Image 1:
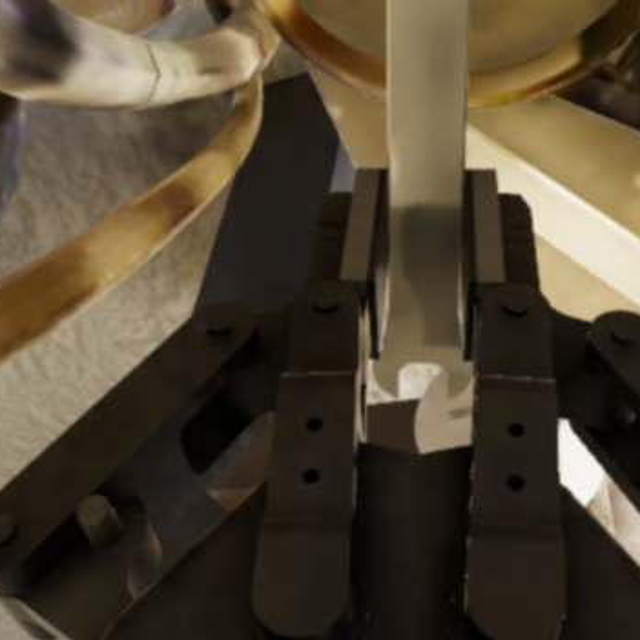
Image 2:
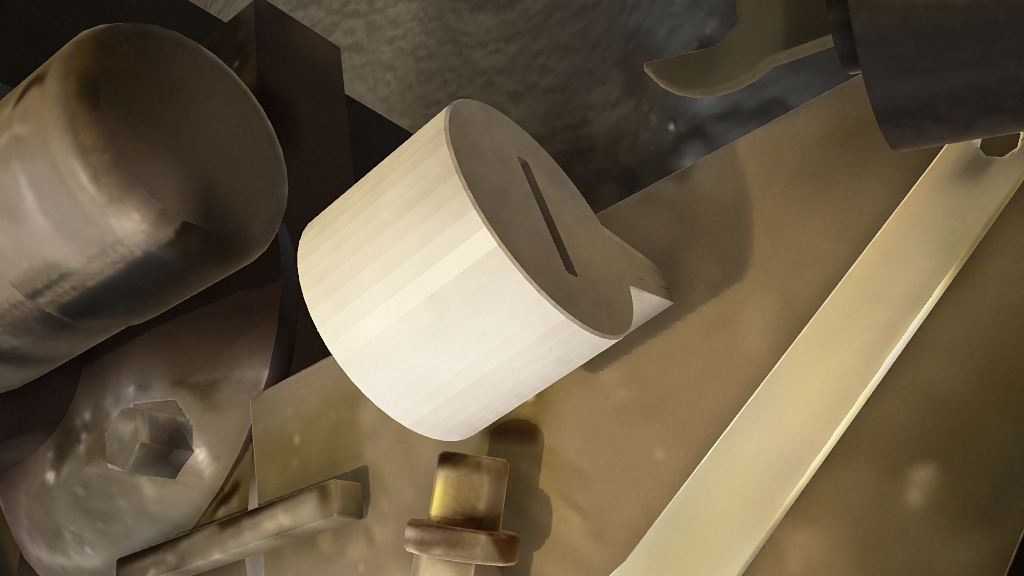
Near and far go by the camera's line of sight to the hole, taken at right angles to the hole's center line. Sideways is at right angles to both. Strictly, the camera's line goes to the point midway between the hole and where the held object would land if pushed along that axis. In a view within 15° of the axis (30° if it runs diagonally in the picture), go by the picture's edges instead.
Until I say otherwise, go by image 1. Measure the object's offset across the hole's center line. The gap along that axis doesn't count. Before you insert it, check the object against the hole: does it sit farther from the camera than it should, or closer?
Closer
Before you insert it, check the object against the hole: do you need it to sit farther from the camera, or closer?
Farther
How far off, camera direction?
13.8 mm too close to the camera.
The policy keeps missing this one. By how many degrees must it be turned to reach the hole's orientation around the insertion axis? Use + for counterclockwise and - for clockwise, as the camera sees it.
-2°
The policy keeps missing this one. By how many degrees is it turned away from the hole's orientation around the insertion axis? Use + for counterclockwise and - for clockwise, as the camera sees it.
2°
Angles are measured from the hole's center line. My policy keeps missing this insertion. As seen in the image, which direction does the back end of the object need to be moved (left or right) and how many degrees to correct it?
Left, 25 degrees
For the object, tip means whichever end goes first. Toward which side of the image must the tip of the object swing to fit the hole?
Right
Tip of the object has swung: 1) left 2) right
1
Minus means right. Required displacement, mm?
-13.2 mm
